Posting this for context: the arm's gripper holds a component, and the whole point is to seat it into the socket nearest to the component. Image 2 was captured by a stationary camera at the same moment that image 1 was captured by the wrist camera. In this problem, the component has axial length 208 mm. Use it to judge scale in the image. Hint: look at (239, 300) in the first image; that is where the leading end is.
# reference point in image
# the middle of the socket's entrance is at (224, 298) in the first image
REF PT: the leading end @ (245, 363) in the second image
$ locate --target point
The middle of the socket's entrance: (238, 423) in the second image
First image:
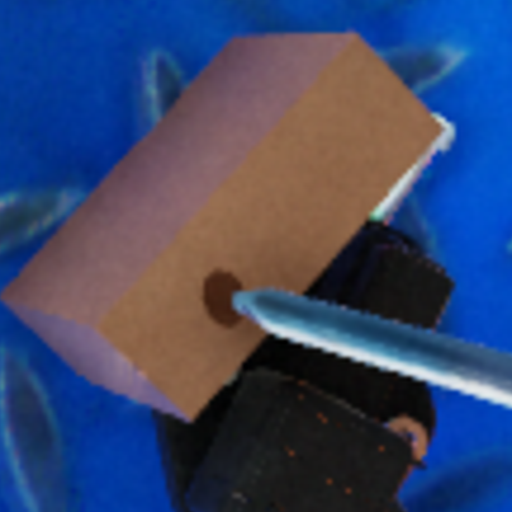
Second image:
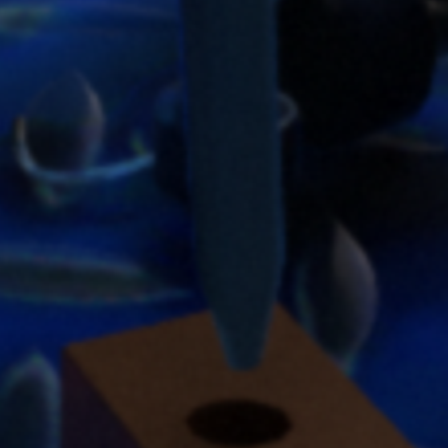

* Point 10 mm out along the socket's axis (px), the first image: (256, 306)
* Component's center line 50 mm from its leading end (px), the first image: (476, 383)
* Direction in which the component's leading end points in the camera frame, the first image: [-0.45, -0.15, 0.88]
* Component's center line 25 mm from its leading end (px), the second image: (221, 49)
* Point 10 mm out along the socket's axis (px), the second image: (245, 301)
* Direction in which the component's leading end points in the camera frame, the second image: [0.08, 0.86, 0.51]
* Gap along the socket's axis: 5.0 mm
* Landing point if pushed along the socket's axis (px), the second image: (242, 423)
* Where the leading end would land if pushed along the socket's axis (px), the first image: (223, 296)
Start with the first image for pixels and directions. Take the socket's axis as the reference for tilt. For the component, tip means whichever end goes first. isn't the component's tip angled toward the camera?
yes
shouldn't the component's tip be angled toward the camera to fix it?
no
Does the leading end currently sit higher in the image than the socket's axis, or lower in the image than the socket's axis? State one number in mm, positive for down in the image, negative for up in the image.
-0.2
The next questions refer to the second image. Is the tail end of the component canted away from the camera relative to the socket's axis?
No
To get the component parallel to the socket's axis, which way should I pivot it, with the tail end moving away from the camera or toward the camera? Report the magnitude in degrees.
Away, 4°
